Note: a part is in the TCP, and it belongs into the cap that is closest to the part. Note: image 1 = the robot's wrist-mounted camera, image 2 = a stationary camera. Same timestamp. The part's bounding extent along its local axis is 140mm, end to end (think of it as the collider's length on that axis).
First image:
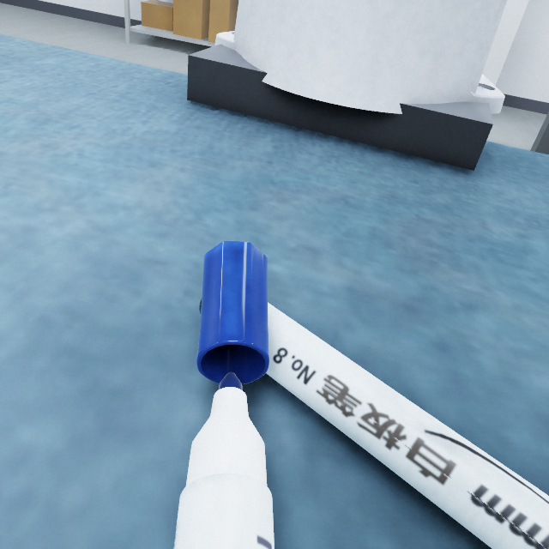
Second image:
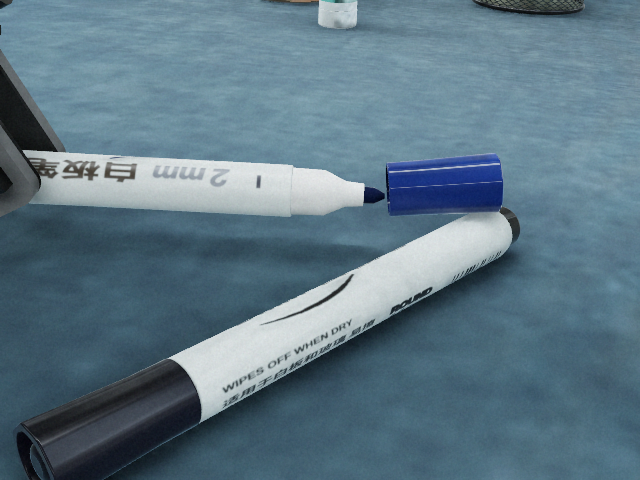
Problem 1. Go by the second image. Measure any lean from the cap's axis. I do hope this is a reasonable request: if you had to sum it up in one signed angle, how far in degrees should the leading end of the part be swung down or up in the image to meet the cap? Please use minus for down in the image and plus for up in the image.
+7°
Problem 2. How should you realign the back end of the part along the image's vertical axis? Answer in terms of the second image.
Tilt it down
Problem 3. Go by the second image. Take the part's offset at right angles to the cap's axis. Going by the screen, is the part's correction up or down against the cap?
The correction is up on the screen.
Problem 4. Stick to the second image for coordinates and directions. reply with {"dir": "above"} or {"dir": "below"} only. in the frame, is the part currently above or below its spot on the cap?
{"dir": "below"}
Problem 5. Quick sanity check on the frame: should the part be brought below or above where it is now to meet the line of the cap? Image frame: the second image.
Above
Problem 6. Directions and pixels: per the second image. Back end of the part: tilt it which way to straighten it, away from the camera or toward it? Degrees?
Away from the camera, 2°
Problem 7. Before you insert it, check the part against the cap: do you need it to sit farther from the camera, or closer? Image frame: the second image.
Closer
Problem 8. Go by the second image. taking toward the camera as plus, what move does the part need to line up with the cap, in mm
+1.1 mm
